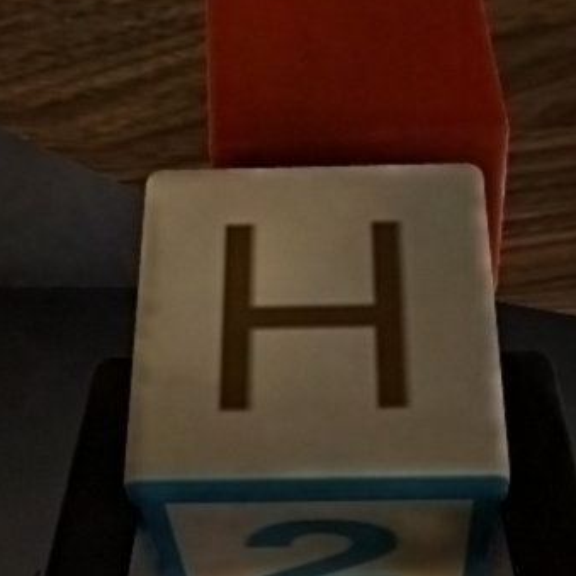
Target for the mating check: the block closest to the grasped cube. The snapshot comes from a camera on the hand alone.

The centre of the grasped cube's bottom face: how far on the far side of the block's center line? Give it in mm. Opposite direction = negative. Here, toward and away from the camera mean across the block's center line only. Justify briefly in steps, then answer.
Leading end at (318, 247), block at (363, 232)
Gap along the axis ≈ 6.2 mm
Pushed straight on, it lands at (314, 198)
Its miss has a component of 39.0 px closer to the camera
Scale that way ≈ 5.92 px/mm
Offset = 39.0 / 5.92 = 6.6 mm
Answer: -6.6
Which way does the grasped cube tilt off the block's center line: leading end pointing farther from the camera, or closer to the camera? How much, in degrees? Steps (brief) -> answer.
If it were straight, the grasped cube would be seen about 54° from end-on
It's seen about 59° from end-on
Its tail end leans 59 - 54 = 5° farther from the camera, so its leading end points closer to the camera
Answer: 5 degrees closer
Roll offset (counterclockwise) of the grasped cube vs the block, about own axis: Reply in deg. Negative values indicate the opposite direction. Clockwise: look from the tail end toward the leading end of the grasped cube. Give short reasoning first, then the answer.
Across its leading end, its midline runs from (164, 250) to (474, 244)
Matched to the block, that would run from (164, 251) to (474, 243)
So it's rolled about 0°
Answer: 0
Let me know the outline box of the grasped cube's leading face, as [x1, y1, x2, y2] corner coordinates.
[145, 157, 483, 323]
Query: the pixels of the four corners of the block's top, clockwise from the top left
(207, 152), (513, 128), (498, 301), (232, 323)
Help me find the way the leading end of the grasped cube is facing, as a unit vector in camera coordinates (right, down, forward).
[0.00, -0.79, 0.61]
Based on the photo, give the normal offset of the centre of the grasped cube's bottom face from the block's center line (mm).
8.0
